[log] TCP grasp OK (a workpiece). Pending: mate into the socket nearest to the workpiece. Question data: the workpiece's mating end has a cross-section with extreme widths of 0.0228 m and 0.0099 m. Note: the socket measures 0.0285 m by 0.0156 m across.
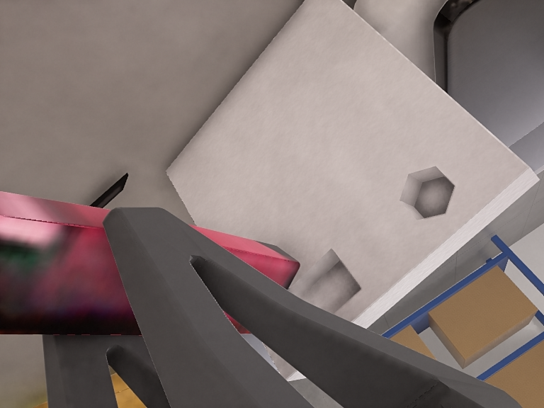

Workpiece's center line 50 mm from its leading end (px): (126, 277)
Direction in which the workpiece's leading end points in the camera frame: [0.58, 0.18, 0.79]
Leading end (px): (272, 289)
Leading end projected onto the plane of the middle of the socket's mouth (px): (306, 291)
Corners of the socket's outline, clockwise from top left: (270, 306), (331, 247), (361, 288), (295, 347)
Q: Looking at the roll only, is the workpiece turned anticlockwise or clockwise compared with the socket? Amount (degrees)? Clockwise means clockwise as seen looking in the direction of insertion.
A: Anticlockwise, 19°
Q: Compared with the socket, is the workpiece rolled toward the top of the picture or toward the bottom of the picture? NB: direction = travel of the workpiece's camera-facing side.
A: Up
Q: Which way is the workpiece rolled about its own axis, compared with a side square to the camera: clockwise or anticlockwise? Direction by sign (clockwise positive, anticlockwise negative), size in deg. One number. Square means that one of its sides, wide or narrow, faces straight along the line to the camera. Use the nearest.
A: 29
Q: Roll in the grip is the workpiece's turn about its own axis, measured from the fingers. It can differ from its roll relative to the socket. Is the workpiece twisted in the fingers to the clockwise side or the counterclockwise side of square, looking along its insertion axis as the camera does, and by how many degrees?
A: the counterclockwise side, 18 degrees
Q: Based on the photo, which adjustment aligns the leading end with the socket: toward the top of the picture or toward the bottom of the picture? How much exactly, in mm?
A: Down, 1.8 mm
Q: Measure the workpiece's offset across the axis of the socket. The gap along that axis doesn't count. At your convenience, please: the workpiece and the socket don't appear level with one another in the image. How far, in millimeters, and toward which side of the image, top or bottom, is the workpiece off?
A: Toward the top, 1.8 mm
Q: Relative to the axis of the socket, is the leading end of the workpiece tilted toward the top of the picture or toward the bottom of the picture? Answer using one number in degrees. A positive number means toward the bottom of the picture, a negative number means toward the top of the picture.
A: 0
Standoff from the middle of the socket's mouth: 18.1 mm
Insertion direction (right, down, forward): [0.59, 0.18, 0.79]
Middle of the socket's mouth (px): (313, 298)
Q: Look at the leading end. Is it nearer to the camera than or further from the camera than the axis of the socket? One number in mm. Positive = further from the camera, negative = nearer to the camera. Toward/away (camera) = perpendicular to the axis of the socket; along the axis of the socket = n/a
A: 2.5
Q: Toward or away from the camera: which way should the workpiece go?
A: Toward the camera
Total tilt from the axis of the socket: 0°
